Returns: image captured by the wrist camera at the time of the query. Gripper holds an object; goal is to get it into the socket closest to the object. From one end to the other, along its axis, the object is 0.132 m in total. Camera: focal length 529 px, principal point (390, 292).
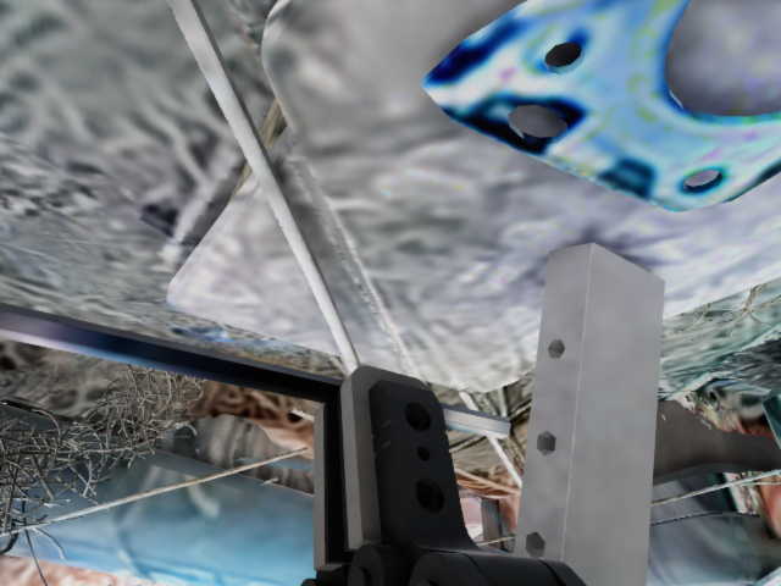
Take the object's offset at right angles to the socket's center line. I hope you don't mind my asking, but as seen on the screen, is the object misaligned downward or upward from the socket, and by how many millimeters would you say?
Upward, 1.8 mm
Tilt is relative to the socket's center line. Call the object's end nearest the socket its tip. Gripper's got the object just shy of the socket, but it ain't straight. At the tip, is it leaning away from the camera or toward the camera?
Toward
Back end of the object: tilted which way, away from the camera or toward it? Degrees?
Away from the camera, 4°
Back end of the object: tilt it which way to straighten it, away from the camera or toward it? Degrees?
Toward the camera, 4°
